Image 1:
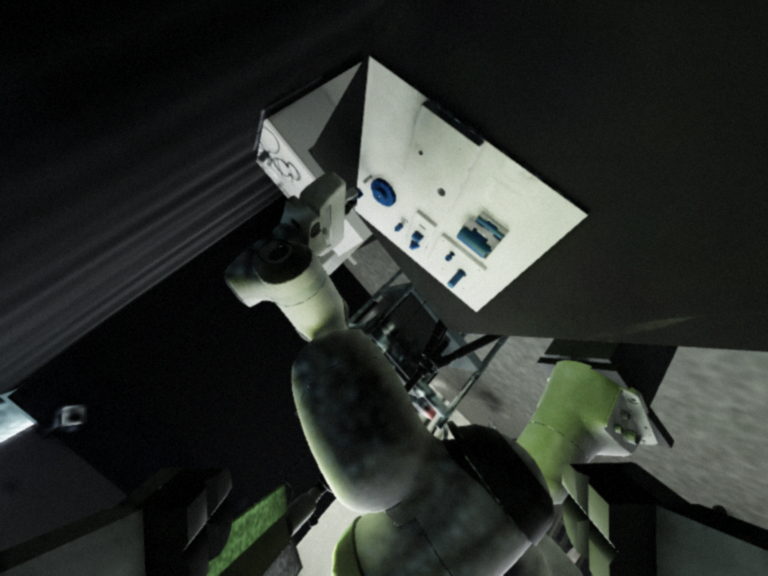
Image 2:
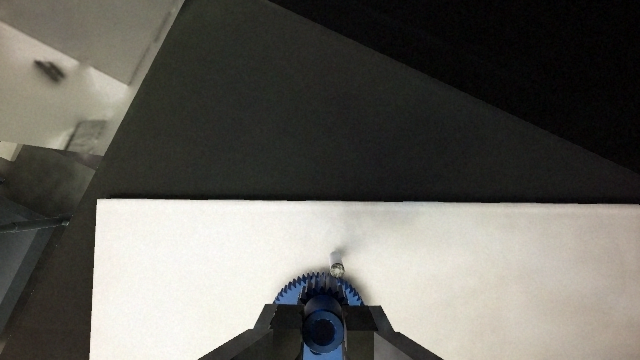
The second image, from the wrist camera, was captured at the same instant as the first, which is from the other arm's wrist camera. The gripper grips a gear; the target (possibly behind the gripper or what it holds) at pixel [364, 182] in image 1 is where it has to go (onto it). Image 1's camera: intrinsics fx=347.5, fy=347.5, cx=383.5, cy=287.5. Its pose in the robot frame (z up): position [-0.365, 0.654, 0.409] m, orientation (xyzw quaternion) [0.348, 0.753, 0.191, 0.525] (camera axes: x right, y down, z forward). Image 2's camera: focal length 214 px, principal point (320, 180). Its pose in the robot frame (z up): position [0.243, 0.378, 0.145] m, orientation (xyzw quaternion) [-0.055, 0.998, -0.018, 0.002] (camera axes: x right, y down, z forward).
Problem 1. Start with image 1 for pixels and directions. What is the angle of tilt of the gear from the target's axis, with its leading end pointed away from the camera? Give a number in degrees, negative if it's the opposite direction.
0
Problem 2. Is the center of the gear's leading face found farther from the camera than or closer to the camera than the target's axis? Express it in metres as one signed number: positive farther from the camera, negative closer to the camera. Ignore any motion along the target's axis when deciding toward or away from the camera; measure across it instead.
0.005
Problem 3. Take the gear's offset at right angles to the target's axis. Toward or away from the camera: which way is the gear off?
Away from the camera
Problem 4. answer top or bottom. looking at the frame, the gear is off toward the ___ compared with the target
bottom
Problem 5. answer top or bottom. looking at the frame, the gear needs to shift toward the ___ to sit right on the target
top
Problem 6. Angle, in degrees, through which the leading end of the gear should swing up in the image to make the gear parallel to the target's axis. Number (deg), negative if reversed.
0
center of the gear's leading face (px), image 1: (359, 191)
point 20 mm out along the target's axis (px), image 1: (357, 187)
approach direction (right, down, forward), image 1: [0.66, -0.65, 0.38]
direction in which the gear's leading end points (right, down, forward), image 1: [0.65, -0.66, 0.37]
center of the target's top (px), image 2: (337, 270)
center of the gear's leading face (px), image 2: (322, 300)
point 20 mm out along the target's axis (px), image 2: (341, 288)
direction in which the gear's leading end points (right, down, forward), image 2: [0.01, 0.03, 1.00]
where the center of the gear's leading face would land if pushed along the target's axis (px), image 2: (322, 280)
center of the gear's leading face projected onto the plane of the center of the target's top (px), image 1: (365, 186)
